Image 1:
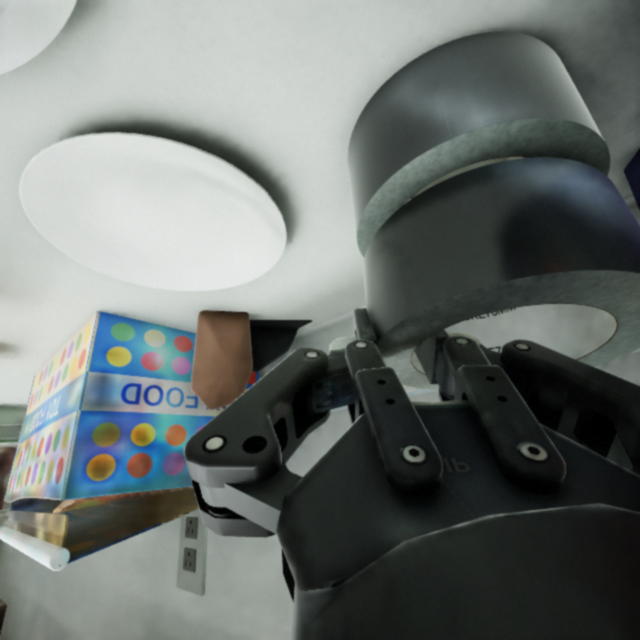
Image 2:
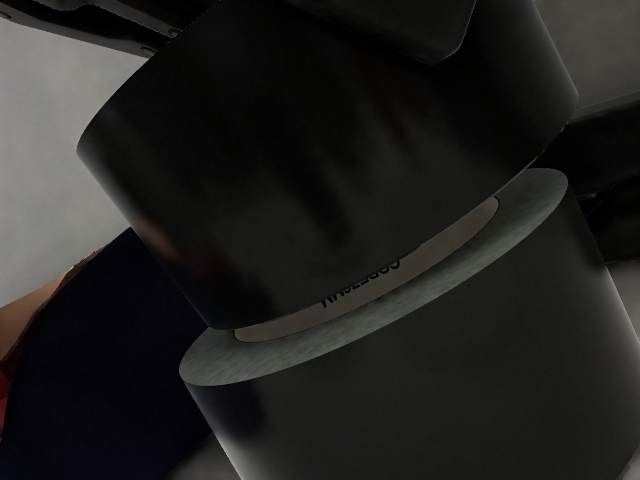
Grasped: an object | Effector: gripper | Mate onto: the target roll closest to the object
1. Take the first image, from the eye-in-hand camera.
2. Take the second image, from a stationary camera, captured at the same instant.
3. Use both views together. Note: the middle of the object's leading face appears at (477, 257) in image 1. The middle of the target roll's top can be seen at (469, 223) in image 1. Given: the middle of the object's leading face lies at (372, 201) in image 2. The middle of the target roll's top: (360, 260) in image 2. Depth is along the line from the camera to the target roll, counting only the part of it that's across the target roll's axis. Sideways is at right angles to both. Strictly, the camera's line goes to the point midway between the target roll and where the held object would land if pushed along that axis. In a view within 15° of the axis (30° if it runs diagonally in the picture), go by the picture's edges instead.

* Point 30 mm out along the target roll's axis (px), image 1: (485, 277)
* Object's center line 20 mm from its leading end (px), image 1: (486, 291)
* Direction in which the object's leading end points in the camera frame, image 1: [0.00, -0.87, 0.48]
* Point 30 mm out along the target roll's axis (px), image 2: (308, 162)
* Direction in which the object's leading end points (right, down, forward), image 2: [0.55, 0.81, 0.21]
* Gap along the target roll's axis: 12.1 mm
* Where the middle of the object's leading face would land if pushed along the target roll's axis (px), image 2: (391, 238)
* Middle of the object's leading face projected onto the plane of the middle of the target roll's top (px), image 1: (471, 237)
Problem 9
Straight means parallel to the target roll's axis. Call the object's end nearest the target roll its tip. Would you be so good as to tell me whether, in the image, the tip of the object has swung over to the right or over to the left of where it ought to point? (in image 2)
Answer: It has swung 5° over to the right.
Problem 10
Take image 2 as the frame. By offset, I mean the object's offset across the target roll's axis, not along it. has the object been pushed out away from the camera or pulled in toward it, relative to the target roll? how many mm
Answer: pushed out away from the camera, 8.3 mm
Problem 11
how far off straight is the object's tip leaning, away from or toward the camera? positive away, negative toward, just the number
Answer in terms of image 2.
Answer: +5°
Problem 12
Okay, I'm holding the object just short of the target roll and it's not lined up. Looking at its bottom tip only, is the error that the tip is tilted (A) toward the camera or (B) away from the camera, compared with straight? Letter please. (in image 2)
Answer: B
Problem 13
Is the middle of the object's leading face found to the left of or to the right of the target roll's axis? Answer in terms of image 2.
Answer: Right
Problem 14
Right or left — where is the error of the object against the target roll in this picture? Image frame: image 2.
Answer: Right
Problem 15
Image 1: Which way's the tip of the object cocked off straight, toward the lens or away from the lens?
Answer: Away
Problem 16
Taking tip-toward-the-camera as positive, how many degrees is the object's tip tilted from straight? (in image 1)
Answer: -7 degrees
